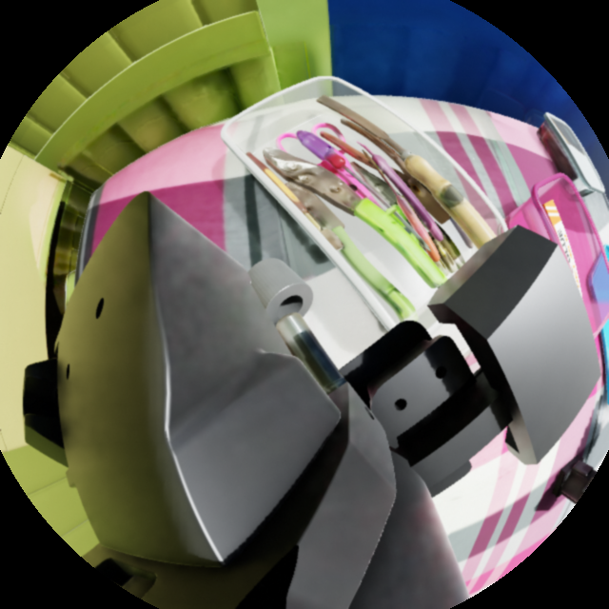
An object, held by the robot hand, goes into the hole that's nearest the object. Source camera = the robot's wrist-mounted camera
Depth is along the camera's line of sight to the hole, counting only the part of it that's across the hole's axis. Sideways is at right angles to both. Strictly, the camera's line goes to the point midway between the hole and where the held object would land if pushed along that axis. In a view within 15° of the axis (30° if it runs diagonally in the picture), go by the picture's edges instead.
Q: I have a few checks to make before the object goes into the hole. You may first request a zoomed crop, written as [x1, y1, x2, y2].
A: [250, 260, 390, 400]
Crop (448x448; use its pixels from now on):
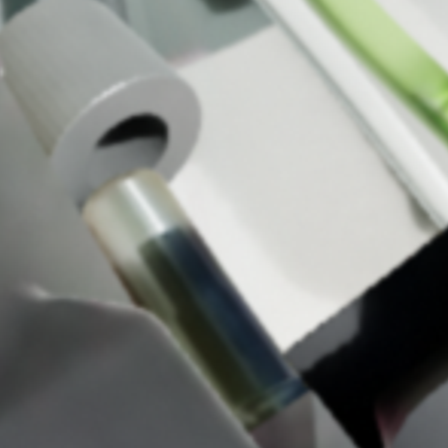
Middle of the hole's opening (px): (128, 154)
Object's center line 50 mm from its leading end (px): (237, 380)
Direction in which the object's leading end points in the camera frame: [-0.50, -0.71, 0.50]
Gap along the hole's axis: 2.9 mm
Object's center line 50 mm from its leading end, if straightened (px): (257, 357)
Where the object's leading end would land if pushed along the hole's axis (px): (114, 189)
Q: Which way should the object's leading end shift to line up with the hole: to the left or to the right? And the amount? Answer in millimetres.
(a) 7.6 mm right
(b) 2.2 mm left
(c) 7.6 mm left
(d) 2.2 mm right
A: a
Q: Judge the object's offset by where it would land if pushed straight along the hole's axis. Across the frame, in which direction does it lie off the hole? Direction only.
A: left
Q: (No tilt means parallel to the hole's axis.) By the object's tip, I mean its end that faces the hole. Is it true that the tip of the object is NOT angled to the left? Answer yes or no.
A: yes
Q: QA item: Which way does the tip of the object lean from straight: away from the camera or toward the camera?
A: The tip leans 5.2° toward the camera.
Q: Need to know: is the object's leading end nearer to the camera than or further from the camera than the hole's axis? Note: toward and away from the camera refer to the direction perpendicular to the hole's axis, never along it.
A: Further
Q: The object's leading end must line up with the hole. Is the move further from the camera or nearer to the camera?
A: Nearer
